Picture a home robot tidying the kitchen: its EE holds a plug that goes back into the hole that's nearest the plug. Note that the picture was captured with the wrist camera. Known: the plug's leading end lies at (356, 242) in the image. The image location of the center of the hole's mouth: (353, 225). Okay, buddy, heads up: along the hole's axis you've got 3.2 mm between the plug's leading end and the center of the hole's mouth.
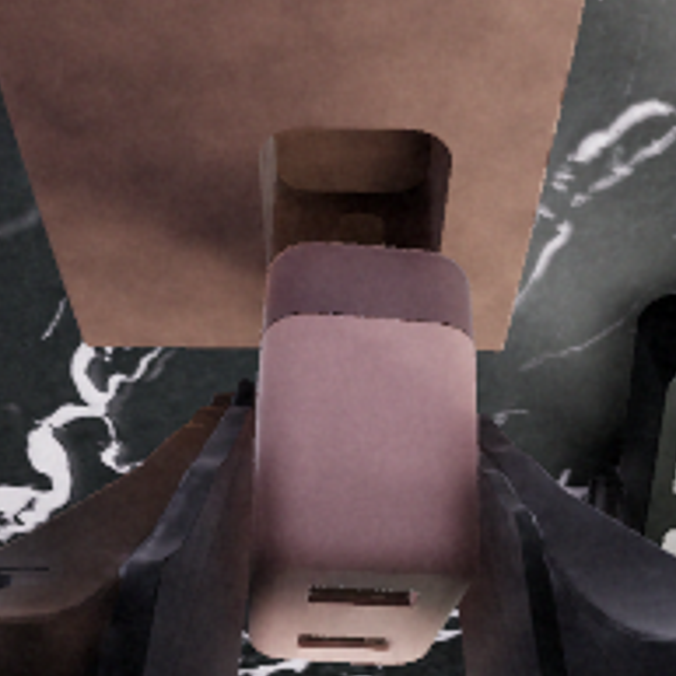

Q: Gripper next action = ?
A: Turn the plug 6° anticlockwise, as seen from its back end. Then slide it straight in.
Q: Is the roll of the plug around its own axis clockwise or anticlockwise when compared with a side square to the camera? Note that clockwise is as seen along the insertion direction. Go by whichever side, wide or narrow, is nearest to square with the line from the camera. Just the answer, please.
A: Clockwise
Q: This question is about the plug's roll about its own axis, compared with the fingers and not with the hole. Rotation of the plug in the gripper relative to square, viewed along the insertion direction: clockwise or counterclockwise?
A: Clockwise
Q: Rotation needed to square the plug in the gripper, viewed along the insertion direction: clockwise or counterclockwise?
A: Counterclockwise
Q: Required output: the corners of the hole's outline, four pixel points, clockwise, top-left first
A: (256, 127), (456, 130), (432, 307), (270, 305)
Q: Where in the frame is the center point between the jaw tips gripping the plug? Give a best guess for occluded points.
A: (355, 408)
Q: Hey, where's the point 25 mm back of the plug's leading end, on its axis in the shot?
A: (355, 378)
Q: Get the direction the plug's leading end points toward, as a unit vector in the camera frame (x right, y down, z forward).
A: [0.01, -0.84, 0.54]
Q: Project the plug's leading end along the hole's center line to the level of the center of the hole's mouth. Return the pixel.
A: (356, 227)
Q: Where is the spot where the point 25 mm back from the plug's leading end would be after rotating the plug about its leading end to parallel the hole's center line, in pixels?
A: (356, 379)
